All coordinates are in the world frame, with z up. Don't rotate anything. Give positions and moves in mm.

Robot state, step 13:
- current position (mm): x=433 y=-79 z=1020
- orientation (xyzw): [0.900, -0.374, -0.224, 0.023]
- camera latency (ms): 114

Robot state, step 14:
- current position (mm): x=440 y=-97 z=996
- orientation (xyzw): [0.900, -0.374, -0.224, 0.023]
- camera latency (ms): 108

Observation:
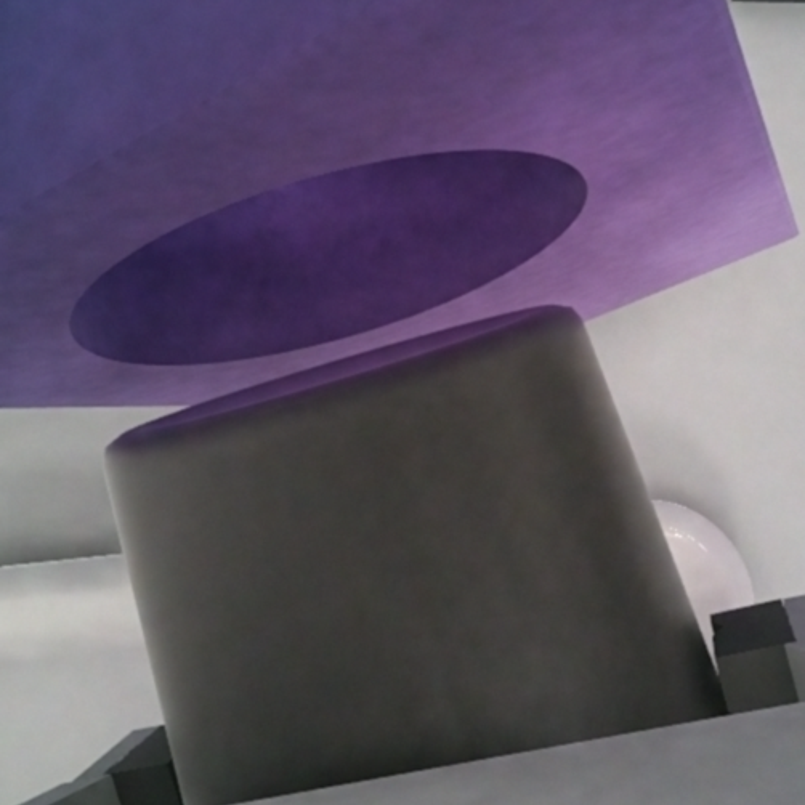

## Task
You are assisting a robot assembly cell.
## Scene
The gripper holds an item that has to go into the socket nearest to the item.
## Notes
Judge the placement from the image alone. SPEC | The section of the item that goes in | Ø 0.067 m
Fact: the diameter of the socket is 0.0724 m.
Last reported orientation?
[0.900, -0.374, -0.224, 0.023]
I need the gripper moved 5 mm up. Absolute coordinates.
x=440 y=-97 z=1001
